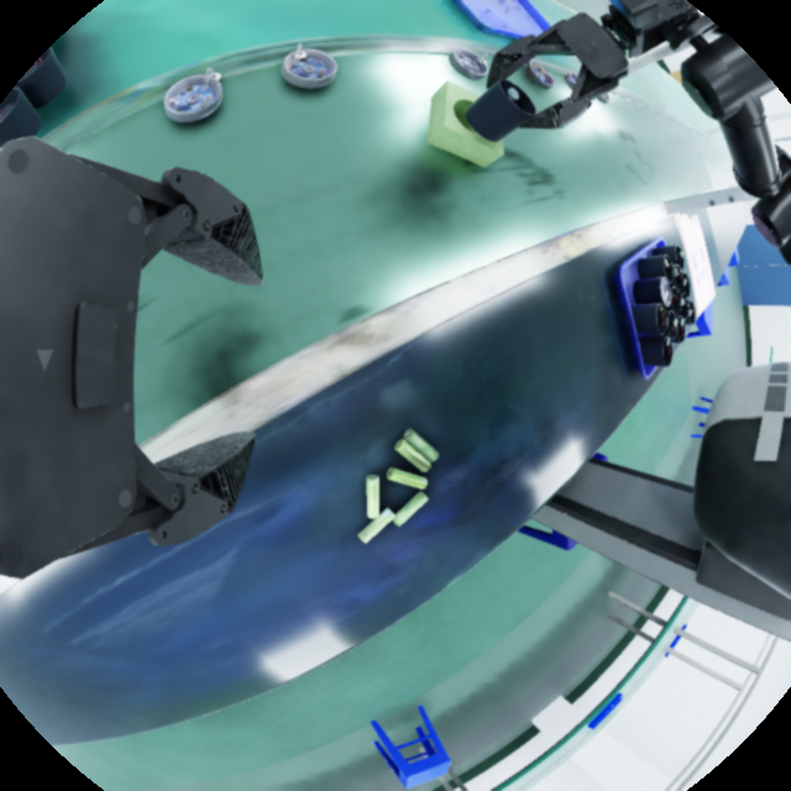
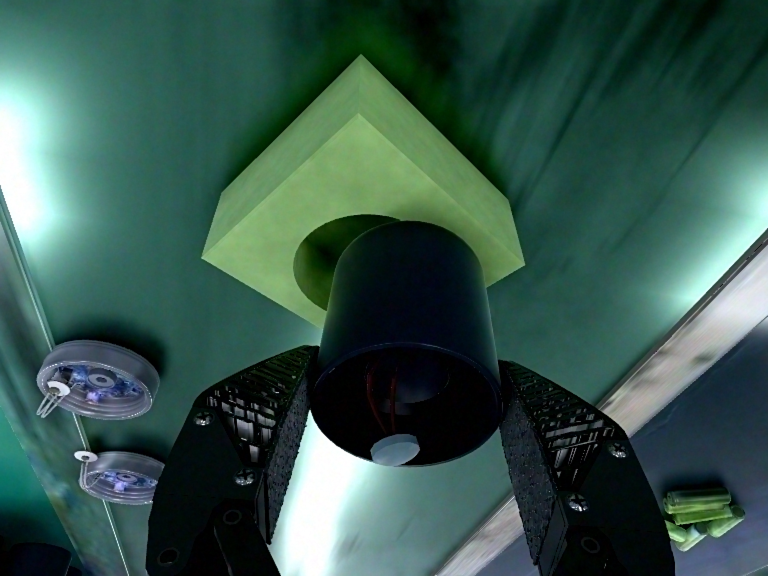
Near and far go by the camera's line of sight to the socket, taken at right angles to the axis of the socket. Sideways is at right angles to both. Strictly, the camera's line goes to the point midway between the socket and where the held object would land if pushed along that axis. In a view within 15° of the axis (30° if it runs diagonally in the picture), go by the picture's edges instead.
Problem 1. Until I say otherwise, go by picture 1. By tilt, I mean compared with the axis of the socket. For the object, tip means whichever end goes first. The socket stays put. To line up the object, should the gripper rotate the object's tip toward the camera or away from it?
Rotate the tip 9° away from the camera.

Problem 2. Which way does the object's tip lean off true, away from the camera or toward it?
Toward

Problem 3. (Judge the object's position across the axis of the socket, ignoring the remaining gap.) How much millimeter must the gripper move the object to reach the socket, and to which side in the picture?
17 mm to the left

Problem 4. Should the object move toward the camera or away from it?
away

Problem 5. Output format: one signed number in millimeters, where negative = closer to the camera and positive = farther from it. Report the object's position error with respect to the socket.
-4
